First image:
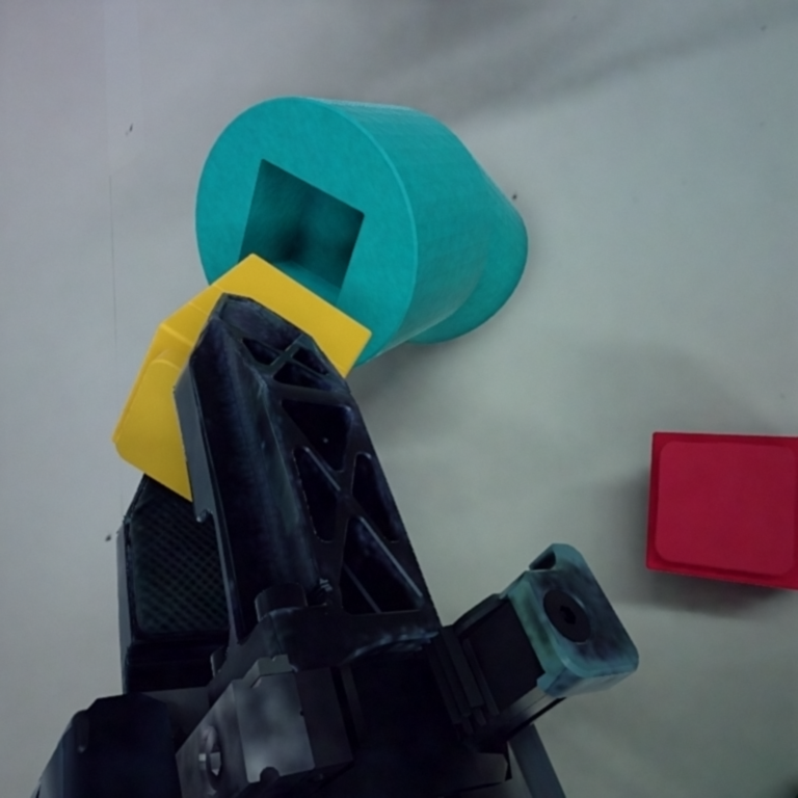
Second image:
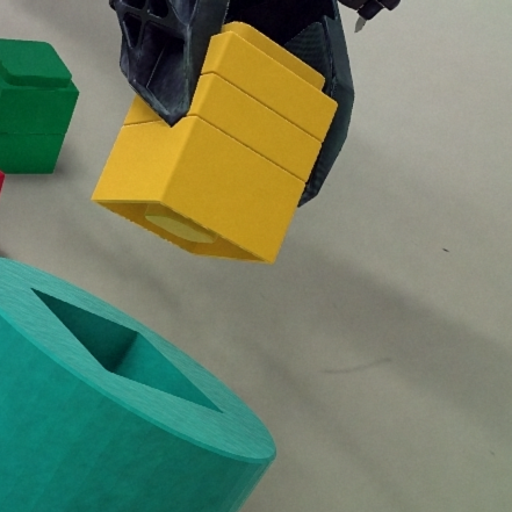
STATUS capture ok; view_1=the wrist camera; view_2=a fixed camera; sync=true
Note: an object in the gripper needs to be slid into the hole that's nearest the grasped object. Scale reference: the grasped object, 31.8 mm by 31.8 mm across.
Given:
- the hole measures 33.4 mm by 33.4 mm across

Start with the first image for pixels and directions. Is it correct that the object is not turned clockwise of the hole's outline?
No

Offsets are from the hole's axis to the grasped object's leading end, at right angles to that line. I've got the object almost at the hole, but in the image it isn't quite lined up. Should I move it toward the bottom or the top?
top

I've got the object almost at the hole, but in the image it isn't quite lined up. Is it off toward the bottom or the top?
bottom

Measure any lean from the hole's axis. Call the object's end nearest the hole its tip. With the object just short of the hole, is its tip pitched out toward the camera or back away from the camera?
Back away from the camera

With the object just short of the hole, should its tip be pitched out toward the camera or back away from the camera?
Out toward the camera

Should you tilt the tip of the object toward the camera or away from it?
toward

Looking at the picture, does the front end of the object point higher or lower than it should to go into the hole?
higher

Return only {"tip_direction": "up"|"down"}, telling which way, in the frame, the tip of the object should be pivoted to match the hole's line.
{"tip_direction": "down"}

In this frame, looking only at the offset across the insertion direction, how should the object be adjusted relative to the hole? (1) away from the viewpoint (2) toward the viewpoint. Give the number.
1
